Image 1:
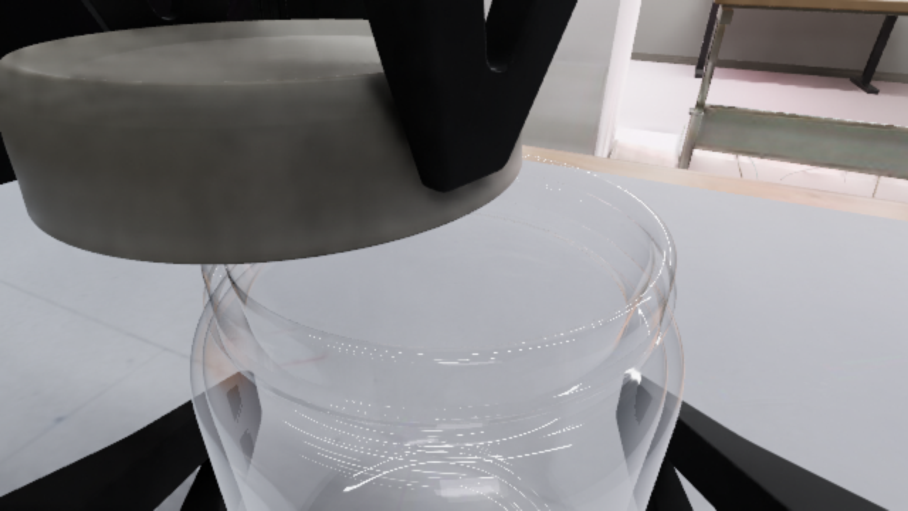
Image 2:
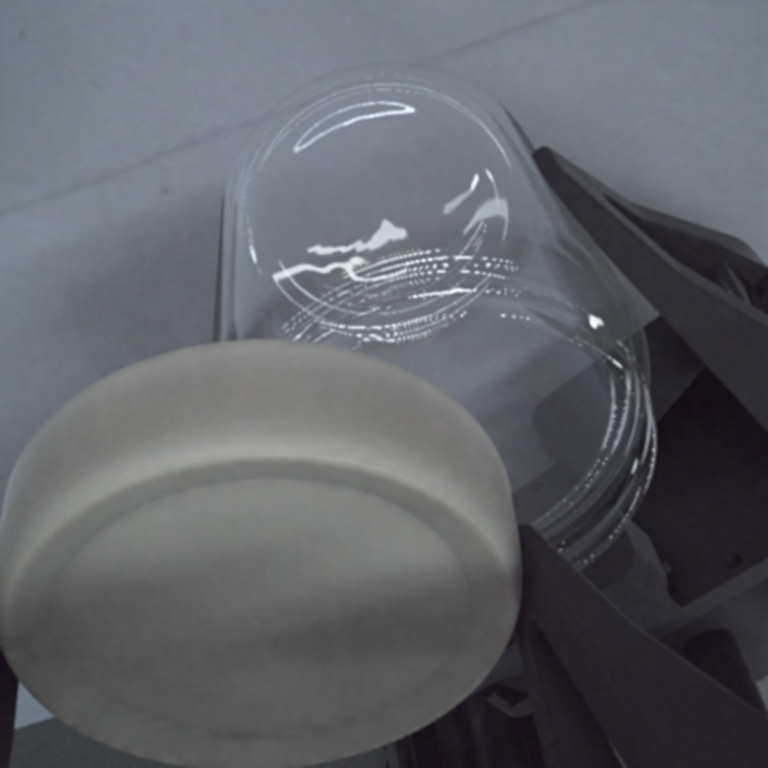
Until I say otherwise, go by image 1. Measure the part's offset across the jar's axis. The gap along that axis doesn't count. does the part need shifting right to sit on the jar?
yes

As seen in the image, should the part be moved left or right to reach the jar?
Right

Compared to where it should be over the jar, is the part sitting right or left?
left

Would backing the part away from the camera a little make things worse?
Yes

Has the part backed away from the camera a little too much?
Yes

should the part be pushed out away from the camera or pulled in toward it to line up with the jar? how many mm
pulled in toward the camera, 22 mm
